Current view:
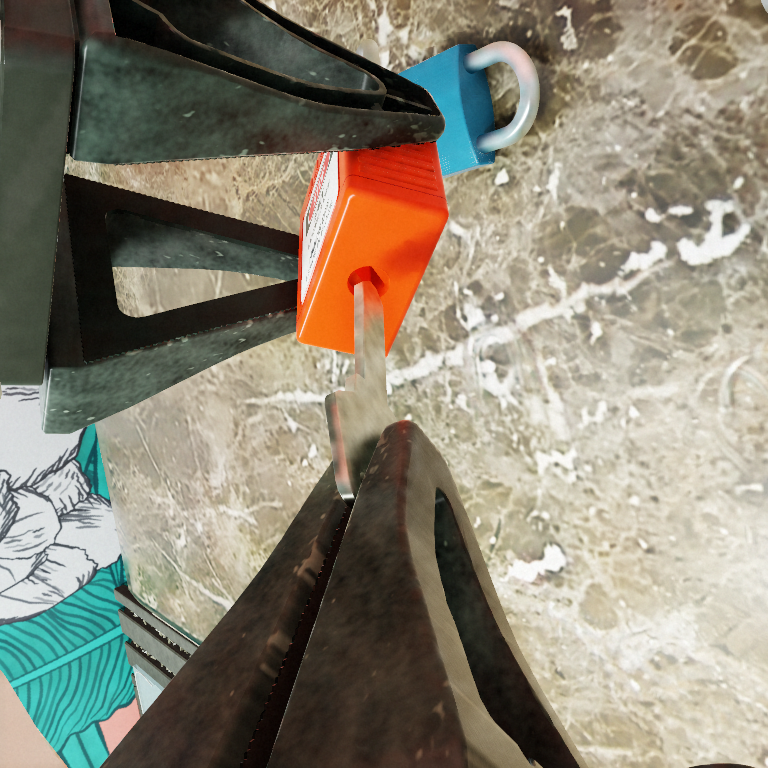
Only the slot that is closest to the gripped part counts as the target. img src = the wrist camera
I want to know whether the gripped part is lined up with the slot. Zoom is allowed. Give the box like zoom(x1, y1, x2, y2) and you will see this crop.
zoom(220, 210, 460, 450)
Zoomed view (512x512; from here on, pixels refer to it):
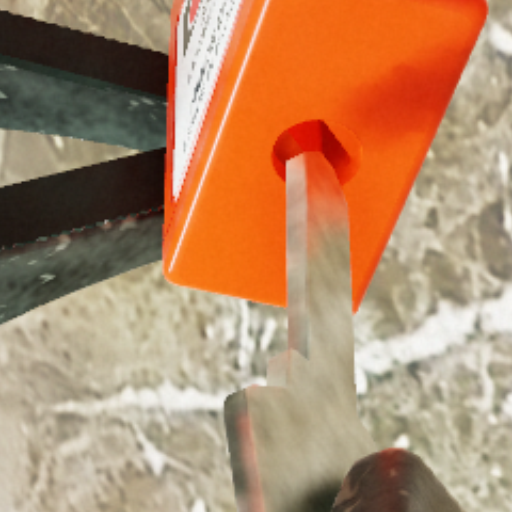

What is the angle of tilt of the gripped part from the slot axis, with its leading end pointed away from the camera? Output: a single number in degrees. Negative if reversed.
0

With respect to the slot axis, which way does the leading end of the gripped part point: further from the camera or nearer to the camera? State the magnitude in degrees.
0°

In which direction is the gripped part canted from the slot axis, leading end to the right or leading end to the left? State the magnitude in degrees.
Right, 1°

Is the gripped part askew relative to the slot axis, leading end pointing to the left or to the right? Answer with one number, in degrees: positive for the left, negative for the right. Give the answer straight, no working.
-1

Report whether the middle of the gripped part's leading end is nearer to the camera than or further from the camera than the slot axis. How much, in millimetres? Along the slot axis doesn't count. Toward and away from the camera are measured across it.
Nearer, 3 mm

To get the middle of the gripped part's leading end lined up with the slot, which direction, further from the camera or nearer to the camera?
Further

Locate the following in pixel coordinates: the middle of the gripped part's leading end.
(316, 164)

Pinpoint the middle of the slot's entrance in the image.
(317, 156)

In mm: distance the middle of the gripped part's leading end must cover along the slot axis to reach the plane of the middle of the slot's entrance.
5 mm

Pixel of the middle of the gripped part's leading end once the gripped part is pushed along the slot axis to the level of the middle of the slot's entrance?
(314, 131)
